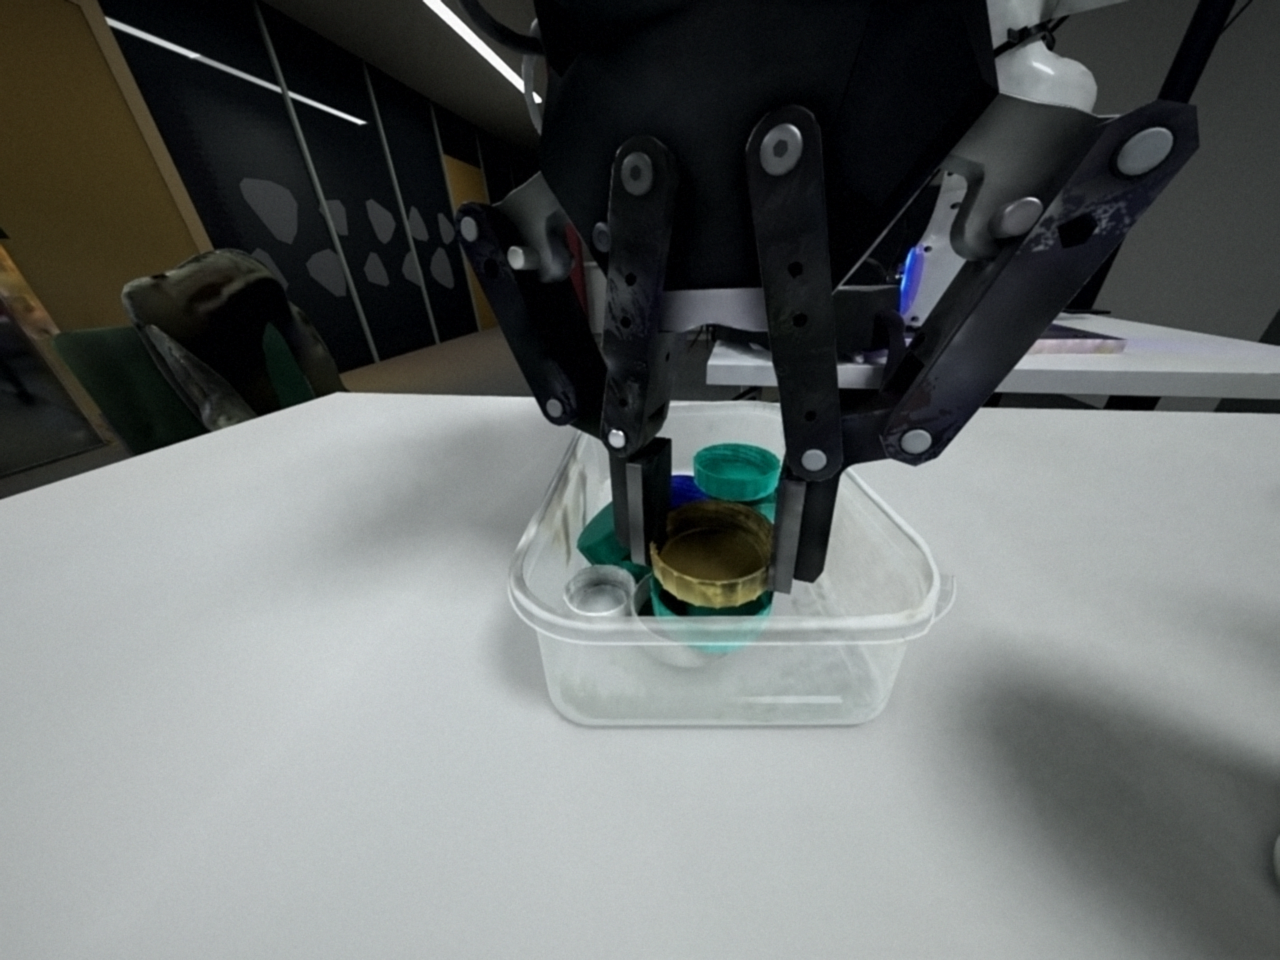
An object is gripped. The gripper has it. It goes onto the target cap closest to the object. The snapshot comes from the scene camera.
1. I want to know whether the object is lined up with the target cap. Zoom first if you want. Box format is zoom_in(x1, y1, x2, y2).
zoom_in(560, 480, 820, 740)
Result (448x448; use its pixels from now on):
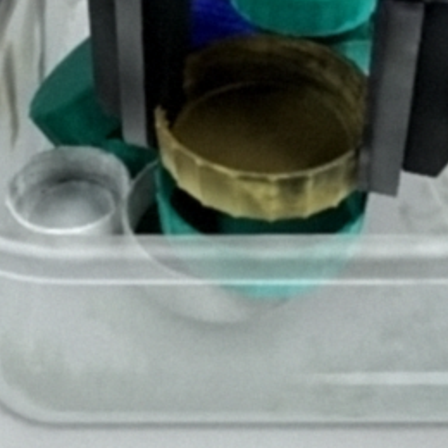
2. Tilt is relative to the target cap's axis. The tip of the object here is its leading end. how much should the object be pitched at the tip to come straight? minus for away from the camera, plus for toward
+5°
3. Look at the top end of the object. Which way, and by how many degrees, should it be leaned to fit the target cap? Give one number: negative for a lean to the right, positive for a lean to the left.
-2°
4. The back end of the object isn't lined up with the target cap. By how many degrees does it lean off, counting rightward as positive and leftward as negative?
-2°
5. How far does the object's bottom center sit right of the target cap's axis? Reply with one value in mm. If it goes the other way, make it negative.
0.0
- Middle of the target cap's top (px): (261, 174)
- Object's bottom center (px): (263, 141)
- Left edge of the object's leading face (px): (159, 134)
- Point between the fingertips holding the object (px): (261, 140)
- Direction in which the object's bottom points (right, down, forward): [0.09, 0.85, 0.53]
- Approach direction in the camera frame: [0.05, 0.88, 0.46]
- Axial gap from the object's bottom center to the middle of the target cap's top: 8.3 mm
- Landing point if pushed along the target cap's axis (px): (261, 174)
